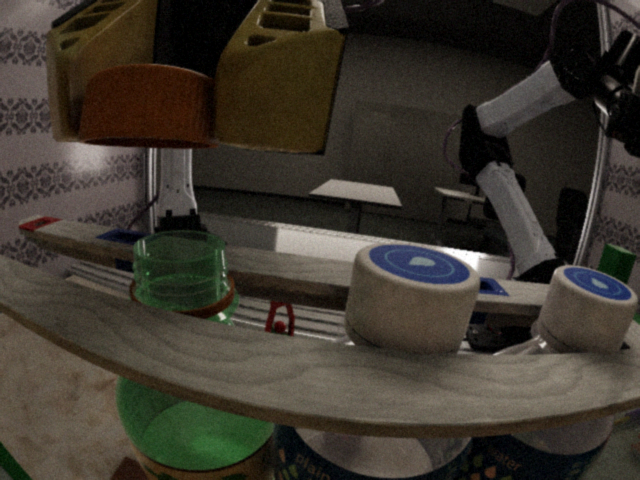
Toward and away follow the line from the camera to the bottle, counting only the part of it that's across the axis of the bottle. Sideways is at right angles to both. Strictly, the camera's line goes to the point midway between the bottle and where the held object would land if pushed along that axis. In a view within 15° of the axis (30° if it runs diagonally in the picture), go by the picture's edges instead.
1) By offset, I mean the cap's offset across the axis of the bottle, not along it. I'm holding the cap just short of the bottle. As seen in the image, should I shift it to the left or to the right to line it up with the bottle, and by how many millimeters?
To the right, 7 mm

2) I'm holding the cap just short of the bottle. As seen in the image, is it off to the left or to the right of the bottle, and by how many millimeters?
To the left, 7 mm

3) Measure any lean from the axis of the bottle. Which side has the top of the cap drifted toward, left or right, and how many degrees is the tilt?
Right, 2.9°

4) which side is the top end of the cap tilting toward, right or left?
right

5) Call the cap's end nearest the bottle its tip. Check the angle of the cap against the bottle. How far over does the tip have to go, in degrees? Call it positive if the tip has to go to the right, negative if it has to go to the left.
+2.9°

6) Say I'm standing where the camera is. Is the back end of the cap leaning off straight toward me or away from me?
Away

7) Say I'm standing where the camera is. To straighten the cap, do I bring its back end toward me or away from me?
Toward

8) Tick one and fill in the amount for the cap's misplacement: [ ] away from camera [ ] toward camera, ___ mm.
Toward camera, 11 mm
